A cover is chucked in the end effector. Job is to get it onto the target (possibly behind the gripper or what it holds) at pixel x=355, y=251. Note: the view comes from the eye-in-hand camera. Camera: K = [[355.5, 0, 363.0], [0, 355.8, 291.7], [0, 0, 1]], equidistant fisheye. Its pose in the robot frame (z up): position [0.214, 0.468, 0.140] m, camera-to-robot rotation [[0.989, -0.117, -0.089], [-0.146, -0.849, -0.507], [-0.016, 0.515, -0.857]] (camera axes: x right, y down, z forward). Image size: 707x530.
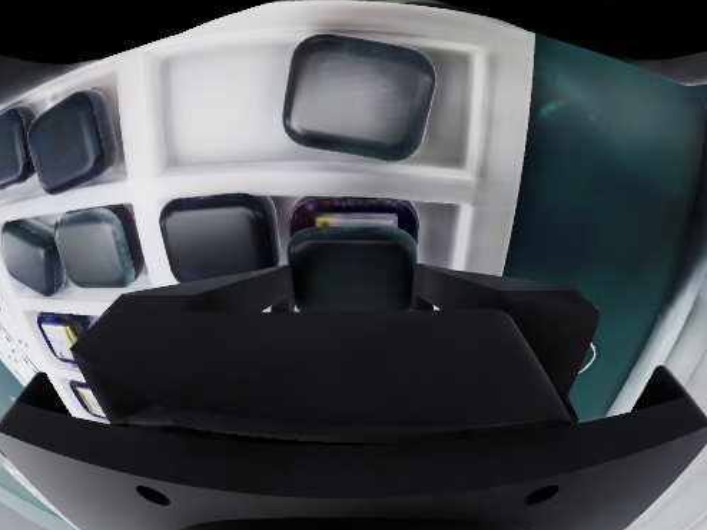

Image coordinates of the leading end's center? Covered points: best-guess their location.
(352, 276)
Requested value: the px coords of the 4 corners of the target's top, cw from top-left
(313, 215), (398, 217), (394, 285), (316, 283)
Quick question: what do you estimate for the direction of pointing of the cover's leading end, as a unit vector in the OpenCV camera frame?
[0.04, -0.52, 0.85]
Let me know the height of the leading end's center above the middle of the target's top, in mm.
3 mm
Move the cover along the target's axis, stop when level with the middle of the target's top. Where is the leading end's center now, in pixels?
(352, 272)
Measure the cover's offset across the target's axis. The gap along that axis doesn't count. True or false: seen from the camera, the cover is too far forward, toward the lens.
False
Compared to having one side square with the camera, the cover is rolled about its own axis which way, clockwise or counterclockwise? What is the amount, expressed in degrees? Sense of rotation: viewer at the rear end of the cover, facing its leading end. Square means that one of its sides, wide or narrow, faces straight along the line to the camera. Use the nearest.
Counterclockwise, 9 deg
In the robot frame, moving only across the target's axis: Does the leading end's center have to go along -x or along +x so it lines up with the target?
+x
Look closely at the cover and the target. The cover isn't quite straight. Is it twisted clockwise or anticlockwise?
anticlockwise
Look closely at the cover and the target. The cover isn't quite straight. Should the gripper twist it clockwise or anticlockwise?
clockwise
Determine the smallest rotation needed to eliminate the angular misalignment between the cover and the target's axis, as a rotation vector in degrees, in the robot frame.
[0, 1, 0]
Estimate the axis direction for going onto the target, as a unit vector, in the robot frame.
[0.00, 0.00, -1.00]
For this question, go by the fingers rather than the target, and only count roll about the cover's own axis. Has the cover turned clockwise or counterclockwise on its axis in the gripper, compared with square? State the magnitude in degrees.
Counterclockwise, 1 deg
